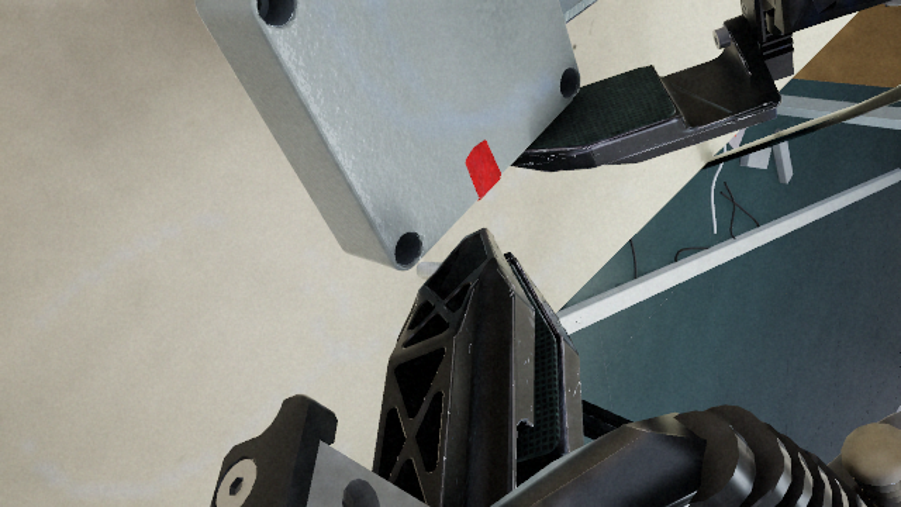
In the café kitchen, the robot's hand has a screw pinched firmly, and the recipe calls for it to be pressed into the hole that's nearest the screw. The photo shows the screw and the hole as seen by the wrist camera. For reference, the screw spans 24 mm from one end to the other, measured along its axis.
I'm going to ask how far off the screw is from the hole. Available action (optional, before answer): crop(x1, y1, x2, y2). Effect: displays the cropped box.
crop(340, 190, 490, 340)
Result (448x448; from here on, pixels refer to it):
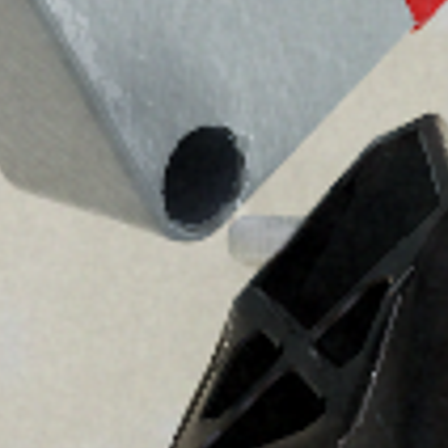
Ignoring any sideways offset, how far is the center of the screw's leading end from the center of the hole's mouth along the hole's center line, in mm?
1.6 mm
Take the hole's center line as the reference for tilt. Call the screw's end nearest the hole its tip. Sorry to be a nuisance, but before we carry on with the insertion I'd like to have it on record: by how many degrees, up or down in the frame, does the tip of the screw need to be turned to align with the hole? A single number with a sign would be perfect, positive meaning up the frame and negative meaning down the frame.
+12°
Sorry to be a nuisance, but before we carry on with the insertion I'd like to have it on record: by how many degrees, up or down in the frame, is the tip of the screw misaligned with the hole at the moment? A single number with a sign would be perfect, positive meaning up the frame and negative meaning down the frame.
-12°
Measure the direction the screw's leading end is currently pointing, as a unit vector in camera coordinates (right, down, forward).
[-0.79, -0.05, 0.62]
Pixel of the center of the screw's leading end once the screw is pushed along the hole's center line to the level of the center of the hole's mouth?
(225, 234)
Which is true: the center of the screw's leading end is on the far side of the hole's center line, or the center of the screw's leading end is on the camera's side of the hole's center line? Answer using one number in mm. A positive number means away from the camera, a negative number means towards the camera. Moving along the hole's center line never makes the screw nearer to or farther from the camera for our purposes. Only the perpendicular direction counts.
4.6
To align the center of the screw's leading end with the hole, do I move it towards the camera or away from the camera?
Towards
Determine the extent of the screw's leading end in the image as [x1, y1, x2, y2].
[222, 212, 256, 266]
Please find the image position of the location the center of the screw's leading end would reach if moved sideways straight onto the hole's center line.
(217, 182)
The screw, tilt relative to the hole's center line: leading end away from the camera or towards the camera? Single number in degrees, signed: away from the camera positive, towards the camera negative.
-1
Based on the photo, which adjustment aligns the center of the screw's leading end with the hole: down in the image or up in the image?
Up
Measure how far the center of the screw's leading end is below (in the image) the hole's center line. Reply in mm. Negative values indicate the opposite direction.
3.6
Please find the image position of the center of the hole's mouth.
(203, 177)
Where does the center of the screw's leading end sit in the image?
(239, 239)
